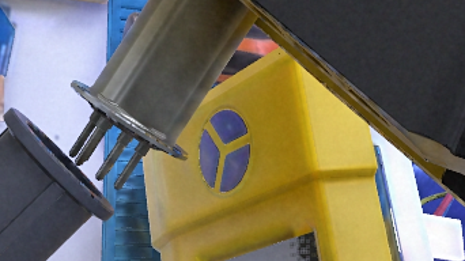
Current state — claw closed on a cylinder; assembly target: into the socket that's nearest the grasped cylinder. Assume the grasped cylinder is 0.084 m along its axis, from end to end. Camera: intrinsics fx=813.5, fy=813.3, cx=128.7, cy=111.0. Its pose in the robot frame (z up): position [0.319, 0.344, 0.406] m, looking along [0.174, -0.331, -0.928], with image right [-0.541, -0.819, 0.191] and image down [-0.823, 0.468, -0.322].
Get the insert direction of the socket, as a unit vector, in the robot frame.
[-0.19, 0.92, -0.33]
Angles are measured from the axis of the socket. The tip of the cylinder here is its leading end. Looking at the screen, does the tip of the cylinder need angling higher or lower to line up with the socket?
Higher
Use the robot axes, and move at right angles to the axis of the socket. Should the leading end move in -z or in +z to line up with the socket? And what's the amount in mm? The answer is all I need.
+z, 5.3 mm
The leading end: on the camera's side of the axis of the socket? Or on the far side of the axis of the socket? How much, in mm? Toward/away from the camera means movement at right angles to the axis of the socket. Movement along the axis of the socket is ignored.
Can't tell exactly from this view: somewhere between 4.0 mm to the camera's side and 13.0 mm to the far side. A closer look or another angle would help.
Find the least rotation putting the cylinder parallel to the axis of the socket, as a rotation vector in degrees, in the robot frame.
[7, -2, -11]
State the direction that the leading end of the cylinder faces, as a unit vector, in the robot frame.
[-0.38, 0.82, -0.43]
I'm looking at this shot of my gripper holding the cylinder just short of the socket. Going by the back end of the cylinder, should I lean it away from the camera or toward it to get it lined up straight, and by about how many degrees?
Away from the camera, 6°
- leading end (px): [95, 172]
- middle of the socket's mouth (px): [63, 159]
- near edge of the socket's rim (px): [60, 161]
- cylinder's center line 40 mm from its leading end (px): [200, 12]
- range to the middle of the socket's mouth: 16.6 cm
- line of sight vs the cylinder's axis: 81°
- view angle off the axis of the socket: 86°
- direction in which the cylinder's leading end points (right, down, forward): [-0.55, 0.83, 0.06]
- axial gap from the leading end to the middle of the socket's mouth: 2.4 mm
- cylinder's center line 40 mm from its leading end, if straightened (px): [231, 40]
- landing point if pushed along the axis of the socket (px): [86, 180]
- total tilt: 14°
